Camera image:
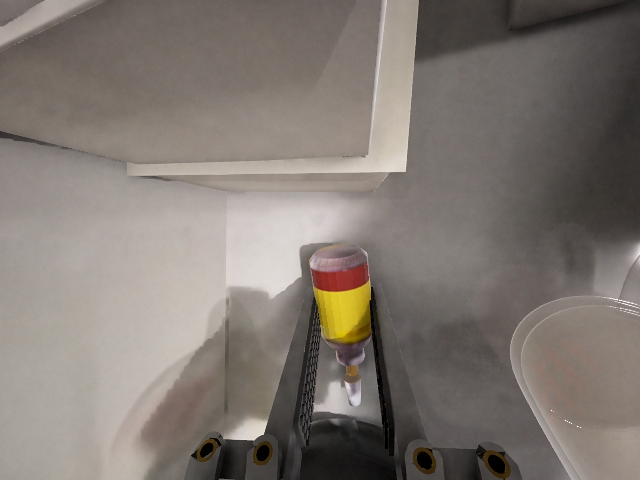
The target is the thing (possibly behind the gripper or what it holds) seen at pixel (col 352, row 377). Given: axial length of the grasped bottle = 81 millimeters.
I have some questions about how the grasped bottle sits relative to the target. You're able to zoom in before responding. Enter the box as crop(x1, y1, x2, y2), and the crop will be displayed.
crop(300, 310, 400, 410)
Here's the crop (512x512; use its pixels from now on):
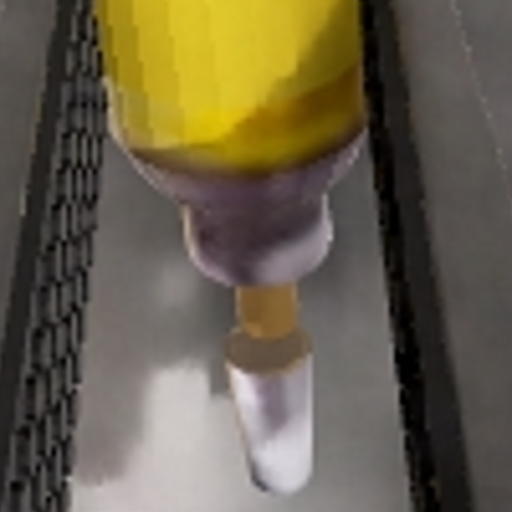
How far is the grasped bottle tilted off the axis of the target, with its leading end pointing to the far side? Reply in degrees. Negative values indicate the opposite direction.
7
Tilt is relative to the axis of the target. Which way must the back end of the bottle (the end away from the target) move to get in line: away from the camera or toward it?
Away from the camera
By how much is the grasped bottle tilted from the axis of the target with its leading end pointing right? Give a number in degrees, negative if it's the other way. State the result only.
1
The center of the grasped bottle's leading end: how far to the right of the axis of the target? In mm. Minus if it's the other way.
0.7
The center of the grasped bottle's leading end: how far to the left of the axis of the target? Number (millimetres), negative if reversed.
-0.7
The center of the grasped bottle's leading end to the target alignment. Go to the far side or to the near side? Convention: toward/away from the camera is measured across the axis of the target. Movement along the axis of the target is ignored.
Near side
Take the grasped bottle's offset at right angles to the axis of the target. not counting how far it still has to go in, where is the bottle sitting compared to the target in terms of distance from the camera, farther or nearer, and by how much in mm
farther, 4.4 mm
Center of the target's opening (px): [266, 346]
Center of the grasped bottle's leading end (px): [269, 316]
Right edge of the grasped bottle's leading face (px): [299, 313]
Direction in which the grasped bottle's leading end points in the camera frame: [0.14, 0.96, 0.23]
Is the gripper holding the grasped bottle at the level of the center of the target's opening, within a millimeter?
Yes
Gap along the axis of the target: 0.8 mm
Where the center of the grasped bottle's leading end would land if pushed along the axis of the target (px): [269, 322]
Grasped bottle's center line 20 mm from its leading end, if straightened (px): [253, 164]
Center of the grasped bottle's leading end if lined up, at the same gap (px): [266, 340]
